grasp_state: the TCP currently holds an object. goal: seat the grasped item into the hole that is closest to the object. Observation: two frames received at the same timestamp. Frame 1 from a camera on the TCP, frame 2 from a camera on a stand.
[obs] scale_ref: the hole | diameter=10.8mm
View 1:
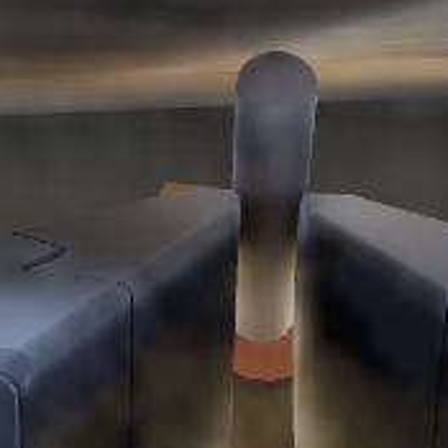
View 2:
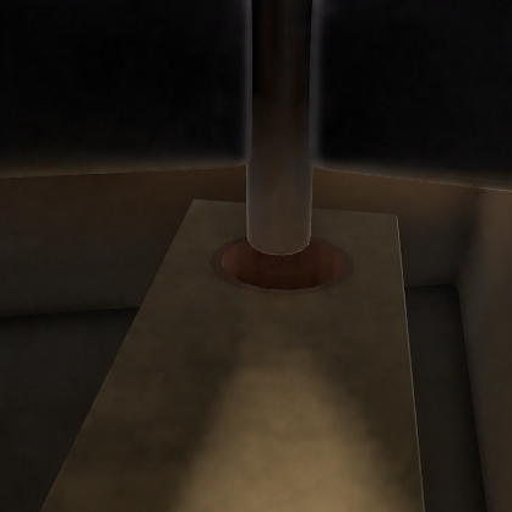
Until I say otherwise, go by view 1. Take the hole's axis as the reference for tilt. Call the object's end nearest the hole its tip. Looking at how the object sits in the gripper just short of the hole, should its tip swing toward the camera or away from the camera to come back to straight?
Its tip should swing 3° toward the camera.
